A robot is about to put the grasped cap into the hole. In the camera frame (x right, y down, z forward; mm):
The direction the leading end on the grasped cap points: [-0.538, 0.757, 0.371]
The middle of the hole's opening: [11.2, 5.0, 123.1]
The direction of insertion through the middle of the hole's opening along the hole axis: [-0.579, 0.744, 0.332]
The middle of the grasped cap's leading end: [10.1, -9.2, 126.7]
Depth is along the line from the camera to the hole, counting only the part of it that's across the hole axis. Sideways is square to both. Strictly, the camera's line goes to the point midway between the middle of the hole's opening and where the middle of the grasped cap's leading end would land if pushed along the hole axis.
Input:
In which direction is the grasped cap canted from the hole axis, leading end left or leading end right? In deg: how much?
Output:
2 degrees right
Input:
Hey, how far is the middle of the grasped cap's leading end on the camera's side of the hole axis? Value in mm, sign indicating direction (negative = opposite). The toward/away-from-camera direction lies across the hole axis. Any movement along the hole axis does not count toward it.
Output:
-6.3
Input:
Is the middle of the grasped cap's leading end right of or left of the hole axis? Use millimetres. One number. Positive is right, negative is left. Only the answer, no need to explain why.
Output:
-10.0
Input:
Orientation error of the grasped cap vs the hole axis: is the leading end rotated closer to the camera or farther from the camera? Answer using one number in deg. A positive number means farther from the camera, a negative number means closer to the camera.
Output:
3
